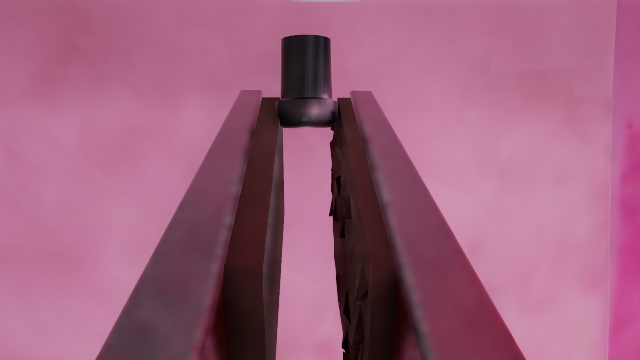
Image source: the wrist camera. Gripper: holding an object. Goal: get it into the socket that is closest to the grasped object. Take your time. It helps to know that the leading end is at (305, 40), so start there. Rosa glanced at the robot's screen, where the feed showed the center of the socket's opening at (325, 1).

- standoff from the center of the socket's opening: 5.1 mm
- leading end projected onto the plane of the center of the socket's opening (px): (305, 1)

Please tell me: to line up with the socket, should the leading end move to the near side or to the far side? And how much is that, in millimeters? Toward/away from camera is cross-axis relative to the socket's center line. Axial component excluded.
Hard to tell from this view: somewhere between 15.0 mm to the near side and 12.0 mm to the far side. A closer look or another angle would help.

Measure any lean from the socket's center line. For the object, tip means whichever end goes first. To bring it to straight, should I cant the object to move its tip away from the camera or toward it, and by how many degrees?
Tip toward the camera, 17°

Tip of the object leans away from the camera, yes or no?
Yes

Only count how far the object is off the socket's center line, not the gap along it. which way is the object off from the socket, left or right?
left

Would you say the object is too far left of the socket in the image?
Yes
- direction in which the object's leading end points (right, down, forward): [-0.01, -1.00, -0.06]
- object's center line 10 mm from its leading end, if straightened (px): (306, 111)
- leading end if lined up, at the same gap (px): (325, 38)
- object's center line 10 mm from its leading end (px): (306, 112)
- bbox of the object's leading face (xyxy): [280, 34, 331, 45]

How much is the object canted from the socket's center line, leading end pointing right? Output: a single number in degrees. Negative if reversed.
0
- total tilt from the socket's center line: 17 degrees
